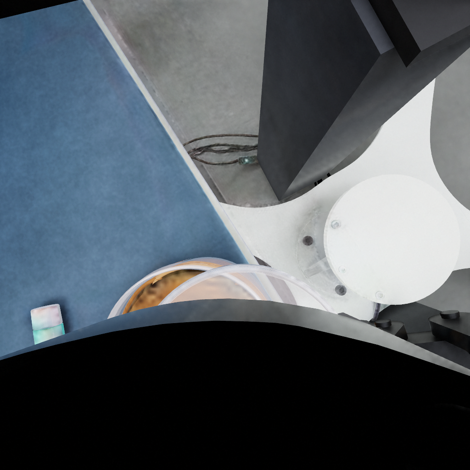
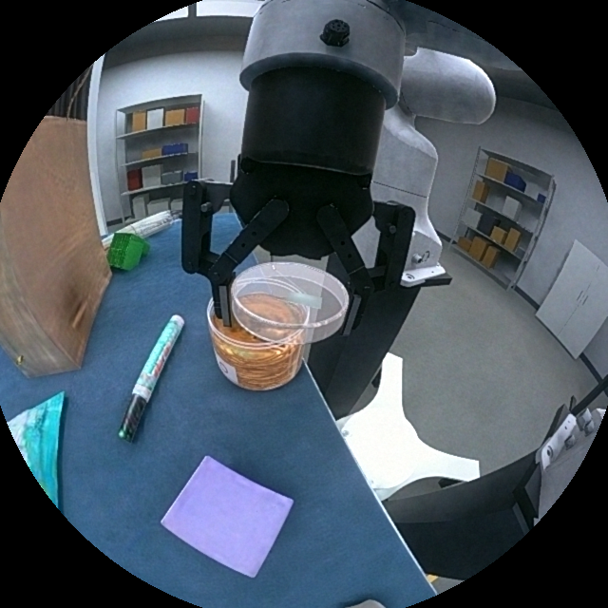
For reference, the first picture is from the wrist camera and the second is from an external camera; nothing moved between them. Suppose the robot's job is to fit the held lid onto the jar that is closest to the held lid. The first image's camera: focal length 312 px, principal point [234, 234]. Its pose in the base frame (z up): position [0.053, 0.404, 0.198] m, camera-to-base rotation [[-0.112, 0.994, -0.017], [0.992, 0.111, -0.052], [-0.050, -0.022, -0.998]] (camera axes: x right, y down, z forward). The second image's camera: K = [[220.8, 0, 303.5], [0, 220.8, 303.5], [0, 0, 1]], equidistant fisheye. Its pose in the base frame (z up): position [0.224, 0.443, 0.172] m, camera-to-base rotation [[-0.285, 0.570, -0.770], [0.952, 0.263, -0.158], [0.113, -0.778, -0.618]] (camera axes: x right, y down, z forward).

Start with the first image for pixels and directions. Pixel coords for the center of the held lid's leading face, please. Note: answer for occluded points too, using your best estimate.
[244, 367]
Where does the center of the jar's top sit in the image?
[189, 358]
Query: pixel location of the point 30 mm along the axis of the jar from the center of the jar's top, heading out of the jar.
[171, 392]
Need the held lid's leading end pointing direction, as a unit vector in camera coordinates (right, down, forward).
[0.04, 0.08, 1.00]
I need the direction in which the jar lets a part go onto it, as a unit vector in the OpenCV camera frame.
[0.05, 0.02, 1.00]
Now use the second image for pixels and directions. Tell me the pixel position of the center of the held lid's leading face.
[288, 303]
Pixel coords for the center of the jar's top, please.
[258, 305]
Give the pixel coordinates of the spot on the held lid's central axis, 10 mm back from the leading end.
[290, 292]
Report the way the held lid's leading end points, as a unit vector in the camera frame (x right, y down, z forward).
[-0.13, 0.81, 0.58]
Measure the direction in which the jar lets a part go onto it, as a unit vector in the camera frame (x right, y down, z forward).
[-0.11, 0.78, 0.62]
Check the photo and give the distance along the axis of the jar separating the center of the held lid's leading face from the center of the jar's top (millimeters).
7 mm
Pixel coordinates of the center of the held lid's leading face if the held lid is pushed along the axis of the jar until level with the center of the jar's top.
[288, 311]
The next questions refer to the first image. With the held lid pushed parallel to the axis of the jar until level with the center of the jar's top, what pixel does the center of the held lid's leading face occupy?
[244, 360]
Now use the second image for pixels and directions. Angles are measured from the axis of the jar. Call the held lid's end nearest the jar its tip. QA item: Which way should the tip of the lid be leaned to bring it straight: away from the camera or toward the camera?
The tip should be leaned 3° away from the camera.
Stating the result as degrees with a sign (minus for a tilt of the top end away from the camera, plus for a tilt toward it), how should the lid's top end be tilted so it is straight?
+3°
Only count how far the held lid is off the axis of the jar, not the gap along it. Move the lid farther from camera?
Yes
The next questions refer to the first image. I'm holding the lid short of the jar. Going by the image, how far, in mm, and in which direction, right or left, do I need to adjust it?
23 mm, left
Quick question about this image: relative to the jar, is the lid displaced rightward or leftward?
It's displaced rightward.
